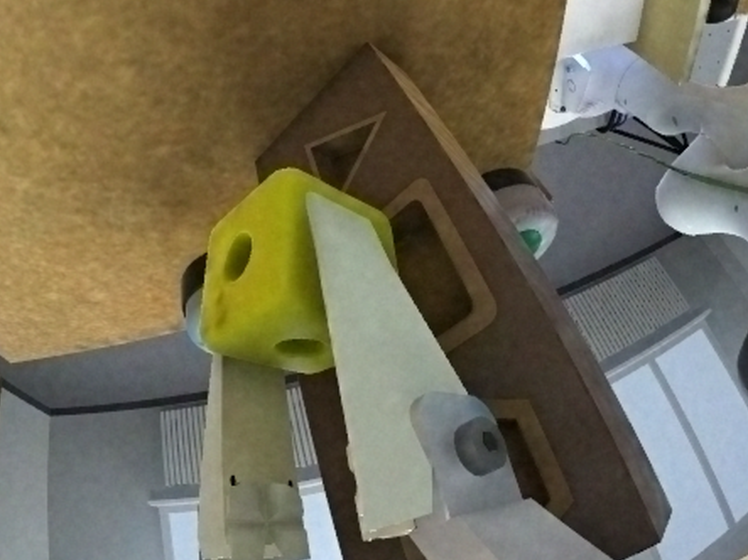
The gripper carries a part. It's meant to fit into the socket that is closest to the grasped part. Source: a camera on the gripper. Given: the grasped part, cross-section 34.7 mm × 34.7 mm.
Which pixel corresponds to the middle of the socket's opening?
(390, 290)
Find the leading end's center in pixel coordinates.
(352, 298)
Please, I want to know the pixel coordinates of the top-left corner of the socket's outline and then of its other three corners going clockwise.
(325, 273), (417, 195), (476, 309), (358, 385)
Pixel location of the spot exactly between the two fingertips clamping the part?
(289, 253)
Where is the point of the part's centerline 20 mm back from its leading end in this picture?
(290, 277)
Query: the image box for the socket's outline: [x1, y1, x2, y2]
[325, 195, 476, 385]
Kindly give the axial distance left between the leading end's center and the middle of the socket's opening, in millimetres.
8.3
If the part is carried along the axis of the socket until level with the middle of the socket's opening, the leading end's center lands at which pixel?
(373, 304)
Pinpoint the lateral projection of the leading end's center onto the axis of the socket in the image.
(370, 283)
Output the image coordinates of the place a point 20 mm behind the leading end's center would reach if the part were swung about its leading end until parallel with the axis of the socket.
(294, 279)
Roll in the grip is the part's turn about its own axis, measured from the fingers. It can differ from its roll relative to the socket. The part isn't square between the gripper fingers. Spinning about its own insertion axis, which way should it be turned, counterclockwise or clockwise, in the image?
counterclockwise
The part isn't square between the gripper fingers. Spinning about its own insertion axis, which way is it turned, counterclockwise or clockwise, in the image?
clockwise
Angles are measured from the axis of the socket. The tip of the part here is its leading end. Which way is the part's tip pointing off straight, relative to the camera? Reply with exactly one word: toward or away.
toward
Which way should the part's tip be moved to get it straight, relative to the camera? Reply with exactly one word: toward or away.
away
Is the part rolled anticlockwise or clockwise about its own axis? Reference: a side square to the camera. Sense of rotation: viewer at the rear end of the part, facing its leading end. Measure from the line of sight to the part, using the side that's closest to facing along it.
anticlockwise
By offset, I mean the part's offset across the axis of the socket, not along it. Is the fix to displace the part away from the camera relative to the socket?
No
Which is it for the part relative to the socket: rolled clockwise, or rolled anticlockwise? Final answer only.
clockwise
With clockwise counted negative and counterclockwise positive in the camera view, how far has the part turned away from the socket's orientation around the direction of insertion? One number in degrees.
-12°
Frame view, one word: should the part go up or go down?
up
